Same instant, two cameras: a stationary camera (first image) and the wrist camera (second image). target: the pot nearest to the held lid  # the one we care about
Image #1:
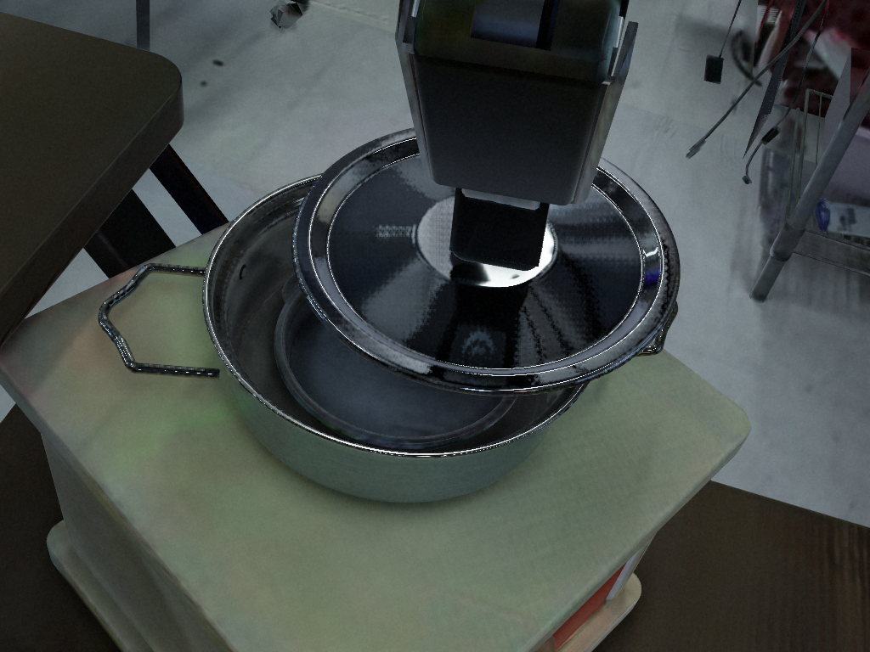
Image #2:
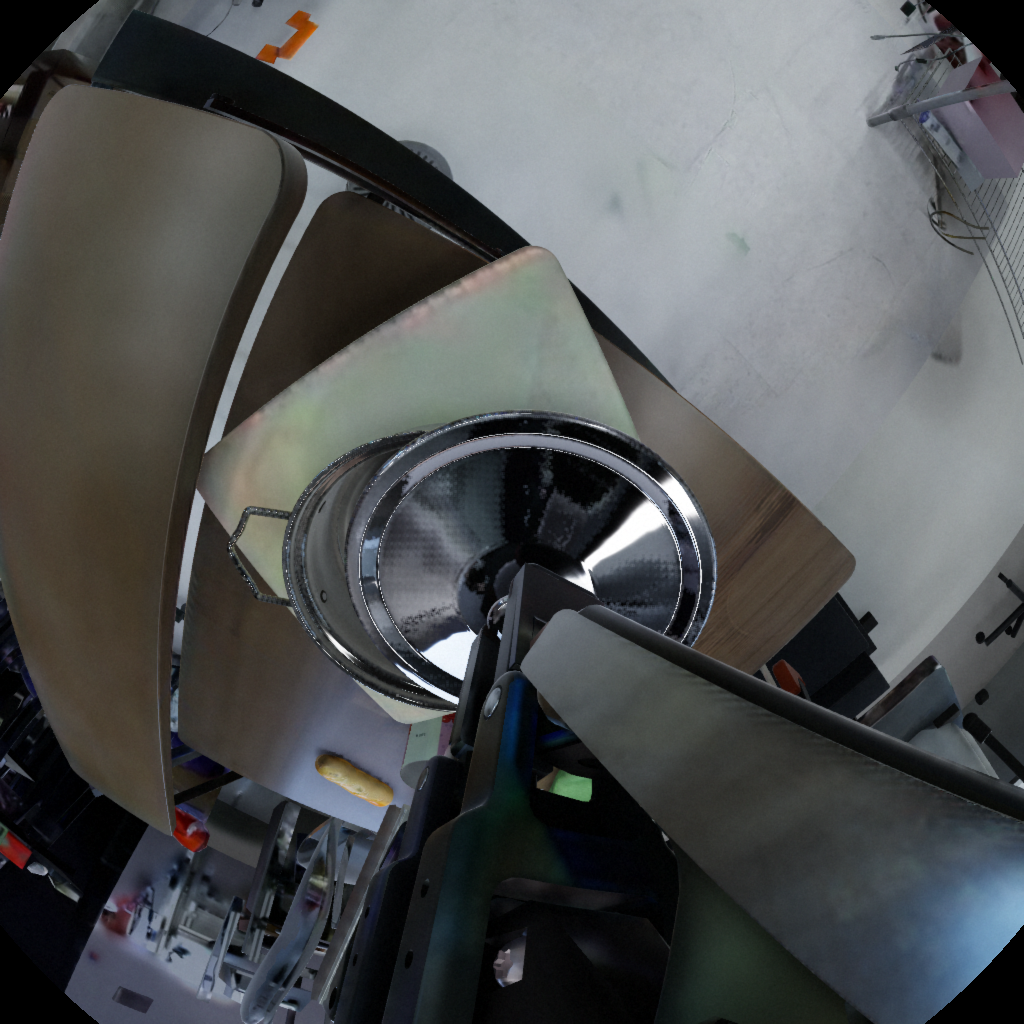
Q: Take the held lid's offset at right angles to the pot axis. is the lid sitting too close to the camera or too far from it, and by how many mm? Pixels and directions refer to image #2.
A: too close to the camera, 9.3 mm

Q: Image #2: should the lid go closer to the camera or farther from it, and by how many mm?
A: farther from the camera, 9.3 mm

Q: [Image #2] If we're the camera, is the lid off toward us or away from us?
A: toward us

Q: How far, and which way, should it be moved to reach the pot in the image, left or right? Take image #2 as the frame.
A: 21.5 mm left

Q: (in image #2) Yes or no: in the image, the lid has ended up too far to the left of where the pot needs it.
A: No

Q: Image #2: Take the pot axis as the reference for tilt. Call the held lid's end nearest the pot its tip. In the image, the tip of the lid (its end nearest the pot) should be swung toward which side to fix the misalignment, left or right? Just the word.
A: left

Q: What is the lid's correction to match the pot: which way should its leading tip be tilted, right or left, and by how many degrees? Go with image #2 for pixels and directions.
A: Left, 5 degrees
